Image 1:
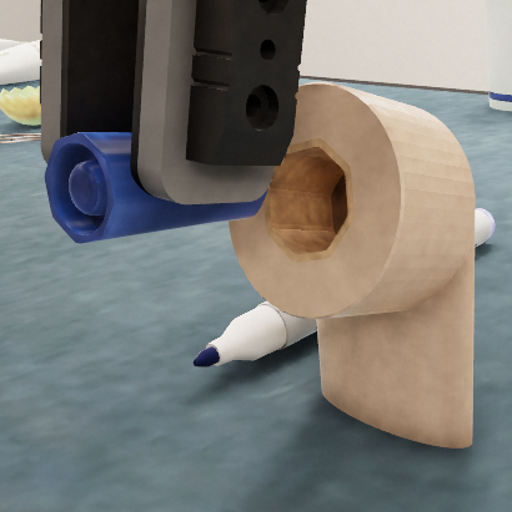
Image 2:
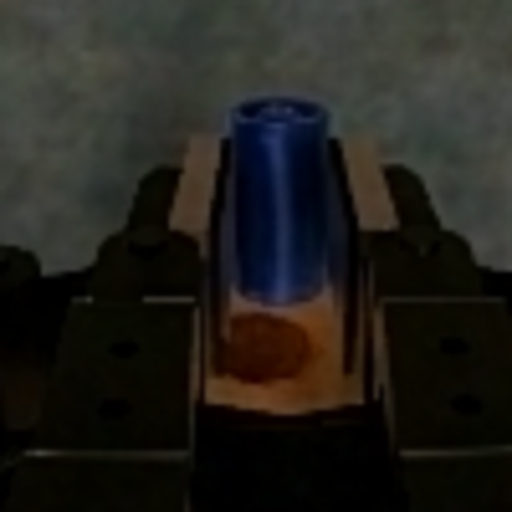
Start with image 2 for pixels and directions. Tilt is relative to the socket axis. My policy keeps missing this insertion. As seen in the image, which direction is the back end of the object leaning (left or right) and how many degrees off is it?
Left, 4 degrees
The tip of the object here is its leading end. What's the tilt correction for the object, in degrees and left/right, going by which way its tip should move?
4° left
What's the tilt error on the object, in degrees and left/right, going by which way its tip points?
4° right
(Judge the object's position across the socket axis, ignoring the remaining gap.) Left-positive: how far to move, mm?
3 mm
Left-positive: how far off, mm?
-3 mm
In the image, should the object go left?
Yes
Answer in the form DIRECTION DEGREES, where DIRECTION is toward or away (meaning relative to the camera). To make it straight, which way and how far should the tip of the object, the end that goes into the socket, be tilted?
away 8
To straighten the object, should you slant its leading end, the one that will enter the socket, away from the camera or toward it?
away
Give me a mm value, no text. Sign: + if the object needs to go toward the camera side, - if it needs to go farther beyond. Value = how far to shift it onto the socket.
-3
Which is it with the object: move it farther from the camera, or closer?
Move it farther from the camera, 3 mm.
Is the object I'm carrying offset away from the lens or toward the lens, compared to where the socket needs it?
It's offset toward the lens.
